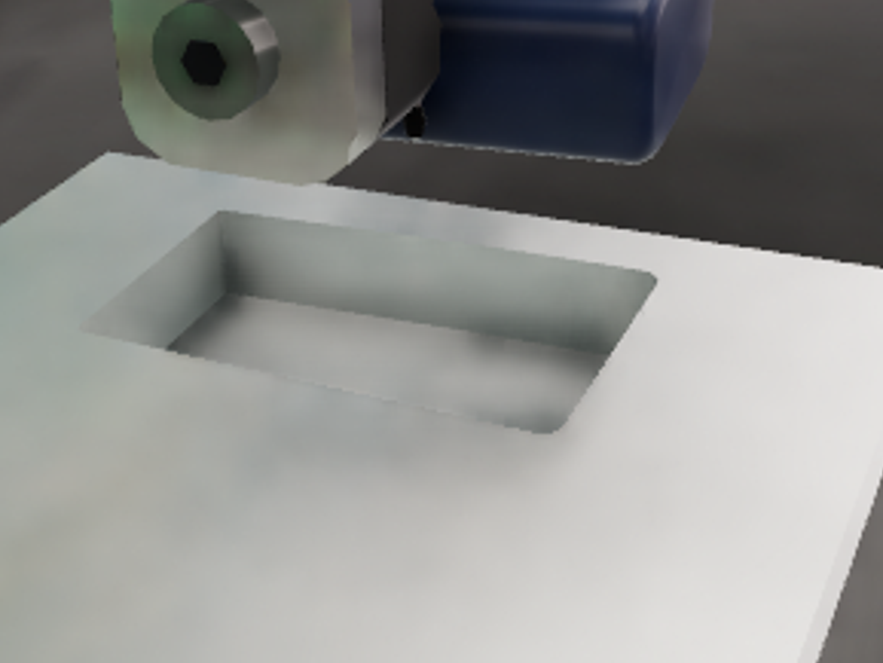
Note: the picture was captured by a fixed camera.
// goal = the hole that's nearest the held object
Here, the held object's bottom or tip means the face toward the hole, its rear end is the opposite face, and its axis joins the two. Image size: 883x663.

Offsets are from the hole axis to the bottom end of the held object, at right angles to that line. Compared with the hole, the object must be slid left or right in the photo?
Left
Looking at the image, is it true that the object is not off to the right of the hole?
No
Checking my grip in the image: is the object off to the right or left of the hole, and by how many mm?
Right, 6 mm
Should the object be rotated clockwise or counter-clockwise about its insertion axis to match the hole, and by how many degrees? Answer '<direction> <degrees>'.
clockwise 4
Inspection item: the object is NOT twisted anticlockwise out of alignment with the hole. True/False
False
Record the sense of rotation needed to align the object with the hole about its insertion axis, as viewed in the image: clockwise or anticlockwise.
clockwise
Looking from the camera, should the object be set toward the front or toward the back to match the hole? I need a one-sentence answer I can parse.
It should be set toward the front.
